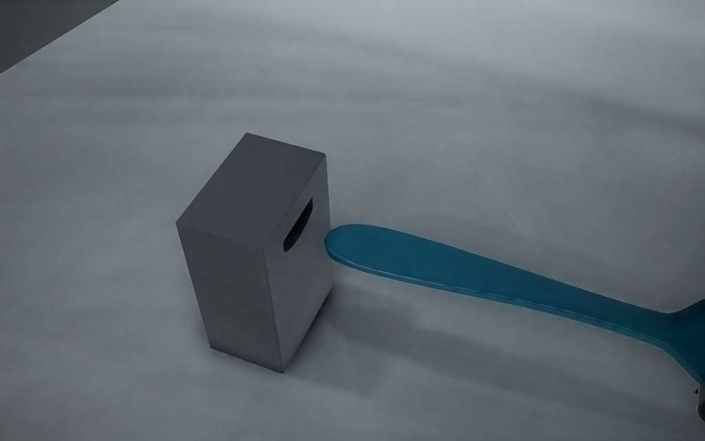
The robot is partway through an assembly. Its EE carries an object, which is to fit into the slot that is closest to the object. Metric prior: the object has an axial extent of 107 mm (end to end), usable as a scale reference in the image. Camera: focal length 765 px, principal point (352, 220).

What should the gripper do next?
Tilt the object's tail end 4° nearer to the camera, pivoting on its leading end. Move the object 7.7 mm nearer to the camera. Then slide it straight in.
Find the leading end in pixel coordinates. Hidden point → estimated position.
(326, 238)
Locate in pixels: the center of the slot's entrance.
(298, 227)
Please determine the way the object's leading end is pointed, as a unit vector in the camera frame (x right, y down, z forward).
[-0.94, -0.27, 0.22]
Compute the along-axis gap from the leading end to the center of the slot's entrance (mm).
4.2
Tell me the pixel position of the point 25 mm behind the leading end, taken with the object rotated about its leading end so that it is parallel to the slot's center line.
(433, 270)
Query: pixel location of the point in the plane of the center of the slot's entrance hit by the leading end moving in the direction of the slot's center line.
(309, 233)
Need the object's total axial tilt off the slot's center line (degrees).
4
